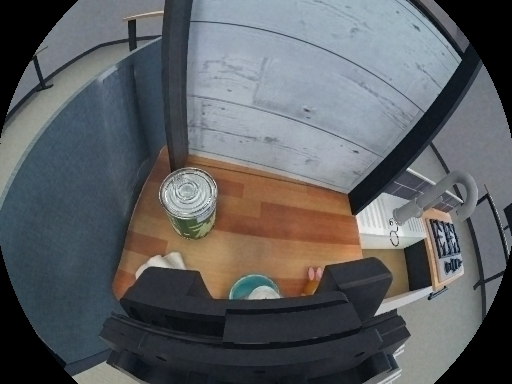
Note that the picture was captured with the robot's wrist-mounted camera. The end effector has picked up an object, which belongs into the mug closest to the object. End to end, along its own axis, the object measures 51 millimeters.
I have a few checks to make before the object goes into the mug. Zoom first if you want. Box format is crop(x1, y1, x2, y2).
crop(210, 240, 320, 350)
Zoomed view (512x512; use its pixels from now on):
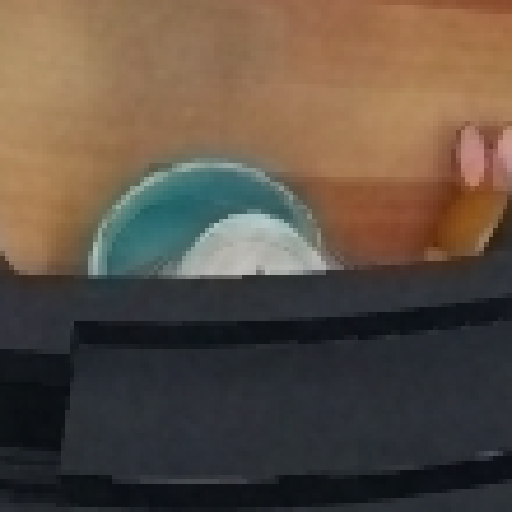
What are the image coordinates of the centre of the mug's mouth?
(213,276)
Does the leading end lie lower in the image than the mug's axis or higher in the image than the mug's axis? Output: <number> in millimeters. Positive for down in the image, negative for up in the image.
-1
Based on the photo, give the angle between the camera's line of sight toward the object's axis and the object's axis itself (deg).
7
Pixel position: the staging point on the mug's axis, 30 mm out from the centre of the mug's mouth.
(245,280)
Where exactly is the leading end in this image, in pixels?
(250,272)
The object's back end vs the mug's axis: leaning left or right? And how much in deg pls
Can't tell exactly from this view: probably between 24° left and 16° right. A closer look or another angle would help.
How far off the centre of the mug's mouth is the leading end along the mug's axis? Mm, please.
Unclear when looking along the axis: about 0 to 19 mm. A look from the side would help.
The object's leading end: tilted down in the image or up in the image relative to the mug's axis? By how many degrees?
Unclear from this view: somewhere between 35° up and 5° down. I'd look again from closer, or from another side.
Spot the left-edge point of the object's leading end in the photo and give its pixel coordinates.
(187,270)
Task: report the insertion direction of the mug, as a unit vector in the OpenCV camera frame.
[-0.22, 0.52, 0.82]
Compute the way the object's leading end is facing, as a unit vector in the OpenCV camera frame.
[0.04, 0.46, 0.89]
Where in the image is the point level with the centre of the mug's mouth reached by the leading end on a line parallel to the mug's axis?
(244,271)
